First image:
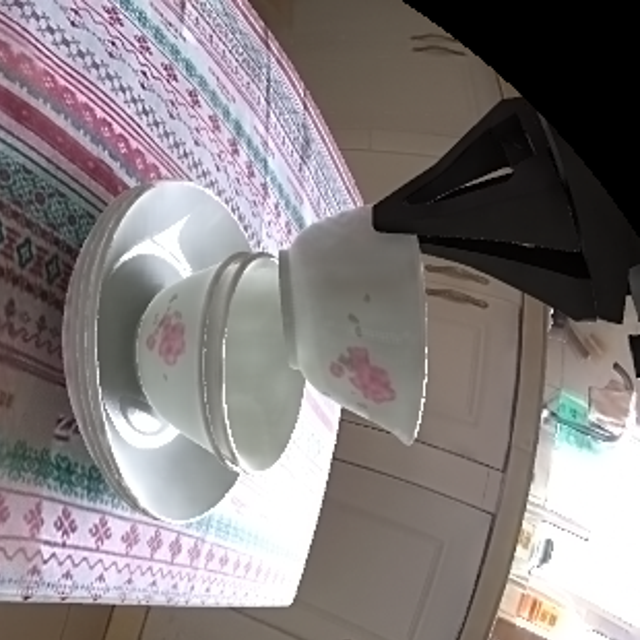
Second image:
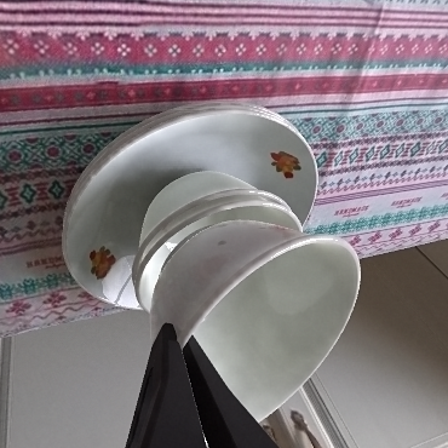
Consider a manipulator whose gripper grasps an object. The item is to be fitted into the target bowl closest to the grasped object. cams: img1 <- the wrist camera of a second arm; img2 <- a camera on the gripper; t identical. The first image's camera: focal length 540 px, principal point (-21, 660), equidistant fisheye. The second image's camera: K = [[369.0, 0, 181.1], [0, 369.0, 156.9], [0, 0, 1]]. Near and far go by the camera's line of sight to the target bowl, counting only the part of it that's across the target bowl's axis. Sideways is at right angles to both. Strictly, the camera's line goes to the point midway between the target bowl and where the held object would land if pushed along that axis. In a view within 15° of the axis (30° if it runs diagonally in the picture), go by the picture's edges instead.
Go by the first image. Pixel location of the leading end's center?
(287, 308)
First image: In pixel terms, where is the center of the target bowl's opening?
(271, 366)
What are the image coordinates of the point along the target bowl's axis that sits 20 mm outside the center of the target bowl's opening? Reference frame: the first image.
(311, 373)
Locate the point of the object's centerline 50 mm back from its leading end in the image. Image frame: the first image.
(400, 317)
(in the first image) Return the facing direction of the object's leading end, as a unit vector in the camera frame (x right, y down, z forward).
[-0.79, -0.21, 0.57]
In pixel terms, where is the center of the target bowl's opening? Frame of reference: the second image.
(223, 269)
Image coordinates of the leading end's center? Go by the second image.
(202, 267)
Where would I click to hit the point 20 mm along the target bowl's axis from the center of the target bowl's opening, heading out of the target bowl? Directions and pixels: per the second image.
(237, 298)
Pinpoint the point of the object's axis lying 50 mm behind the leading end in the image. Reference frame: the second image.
(266, 340)
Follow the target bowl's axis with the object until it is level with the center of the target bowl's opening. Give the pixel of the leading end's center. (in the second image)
(196, 251)
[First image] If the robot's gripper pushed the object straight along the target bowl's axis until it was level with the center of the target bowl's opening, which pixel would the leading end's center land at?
(263, 306)
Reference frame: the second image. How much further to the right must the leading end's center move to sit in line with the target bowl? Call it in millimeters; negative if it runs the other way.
10.1
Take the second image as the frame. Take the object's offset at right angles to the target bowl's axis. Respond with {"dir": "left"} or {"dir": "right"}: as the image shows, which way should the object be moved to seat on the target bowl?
{"dir": "right"}
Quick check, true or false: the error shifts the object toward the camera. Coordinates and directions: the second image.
True
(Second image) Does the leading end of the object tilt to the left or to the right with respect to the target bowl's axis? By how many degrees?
left, 15°
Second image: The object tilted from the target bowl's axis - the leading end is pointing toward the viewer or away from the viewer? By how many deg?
away, 5°
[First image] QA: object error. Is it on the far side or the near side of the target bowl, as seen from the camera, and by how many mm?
Near side, 10.1 mm
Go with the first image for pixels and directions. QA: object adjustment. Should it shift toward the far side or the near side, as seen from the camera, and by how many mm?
Far side, 10.1 mm
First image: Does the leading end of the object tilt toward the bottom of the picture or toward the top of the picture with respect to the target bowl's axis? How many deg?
down, 4°
